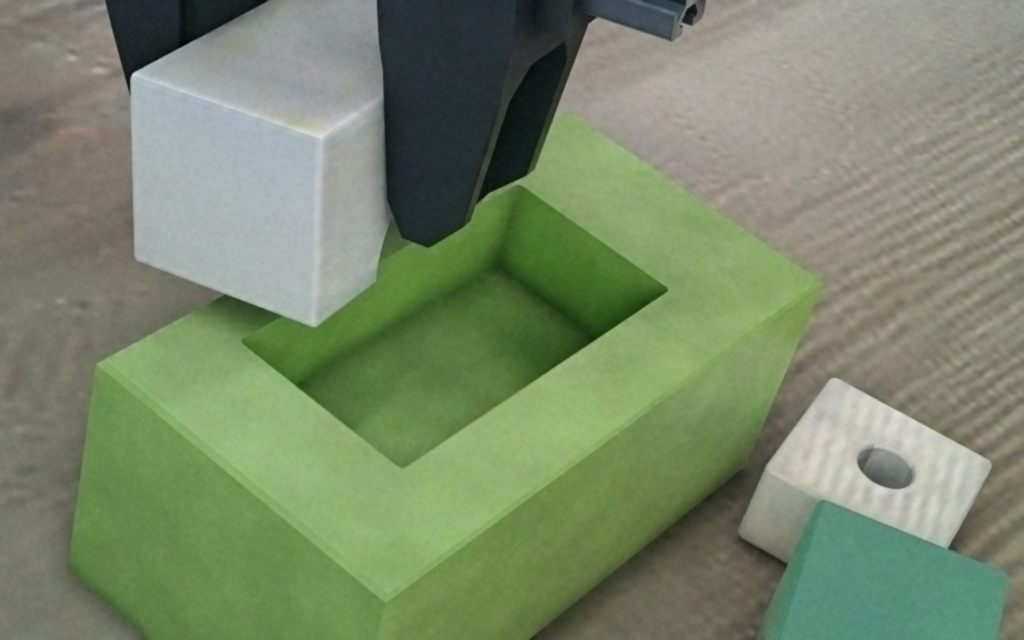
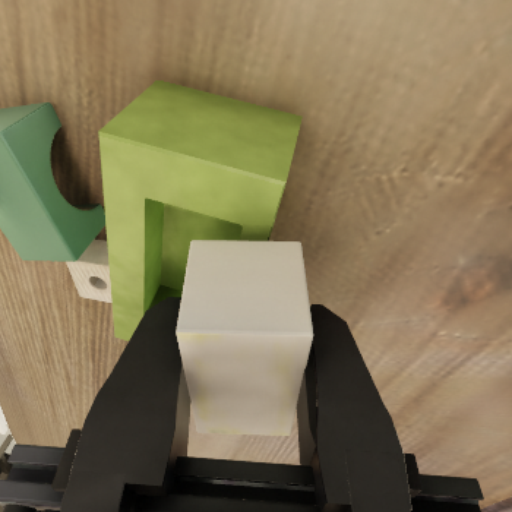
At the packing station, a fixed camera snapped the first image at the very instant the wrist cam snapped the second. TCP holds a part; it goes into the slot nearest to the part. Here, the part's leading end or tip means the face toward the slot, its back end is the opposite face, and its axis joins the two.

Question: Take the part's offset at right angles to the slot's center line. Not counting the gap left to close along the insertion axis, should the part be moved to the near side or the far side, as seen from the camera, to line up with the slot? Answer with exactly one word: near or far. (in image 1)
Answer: near
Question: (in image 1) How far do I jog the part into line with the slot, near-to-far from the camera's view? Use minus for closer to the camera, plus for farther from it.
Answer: -9 mm
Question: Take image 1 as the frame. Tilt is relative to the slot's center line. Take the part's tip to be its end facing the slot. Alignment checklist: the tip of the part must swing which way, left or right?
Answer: left
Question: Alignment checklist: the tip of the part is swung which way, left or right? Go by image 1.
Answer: right
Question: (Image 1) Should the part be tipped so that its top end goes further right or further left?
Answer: right
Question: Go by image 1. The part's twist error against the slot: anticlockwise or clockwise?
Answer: The twist error is anticlockwise.
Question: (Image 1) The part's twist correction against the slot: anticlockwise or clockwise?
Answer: The twist correction is clockwise.
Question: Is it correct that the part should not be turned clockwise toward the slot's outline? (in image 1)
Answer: No
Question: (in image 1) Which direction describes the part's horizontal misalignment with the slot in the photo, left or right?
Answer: Left
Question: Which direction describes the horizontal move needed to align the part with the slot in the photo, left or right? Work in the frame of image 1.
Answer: Right
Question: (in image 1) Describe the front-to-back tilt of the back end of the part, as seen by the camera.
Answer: Leaning away from the camera
